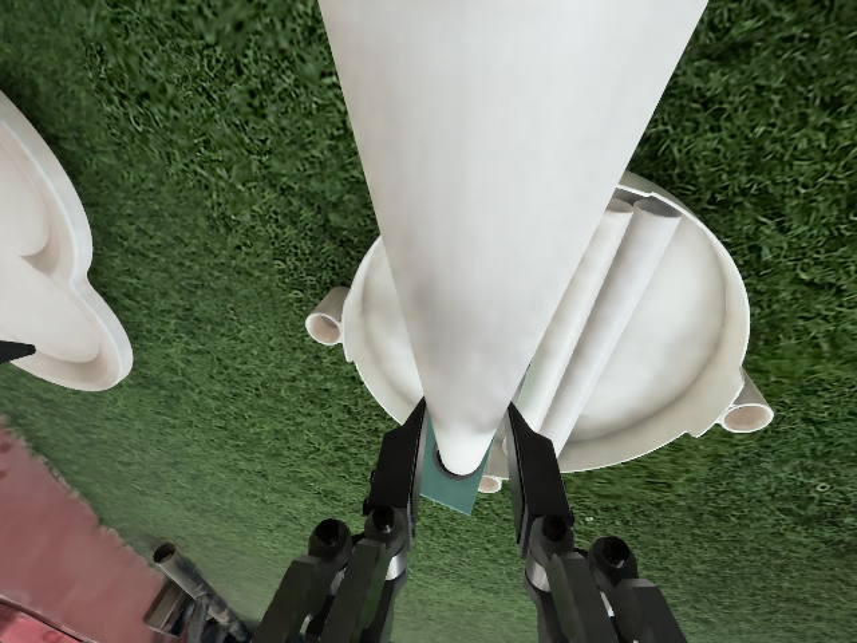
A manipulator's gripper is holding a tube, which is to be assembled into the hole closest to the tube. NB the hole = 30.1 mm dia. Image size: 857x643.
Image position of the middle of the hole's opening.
[457, 453]

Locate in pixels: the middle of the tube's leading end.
[461, 452]

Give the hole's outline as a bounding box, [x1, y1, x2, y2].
[436, 432, 478, 475]

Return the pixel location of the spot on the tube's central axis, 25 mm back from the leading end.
[461, 447]

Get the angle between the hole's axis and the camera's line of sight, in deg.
7

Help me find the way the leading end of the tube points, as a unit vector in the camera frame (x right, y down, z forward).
[0.06, 0.44, 0.90]

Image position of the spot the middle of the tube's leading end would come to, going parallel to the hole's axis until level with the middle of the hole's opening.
[460, 453]

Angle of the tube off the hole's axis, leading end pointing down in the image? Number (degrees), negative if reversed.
1

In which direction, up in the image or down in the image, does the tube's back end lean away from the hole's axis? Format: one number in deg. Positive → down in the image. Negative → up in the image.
-1

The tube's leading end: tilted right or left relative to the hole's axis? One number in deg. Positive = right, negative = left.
3

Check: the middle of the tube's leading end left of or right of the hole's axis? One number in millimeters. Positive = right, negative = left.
2.2
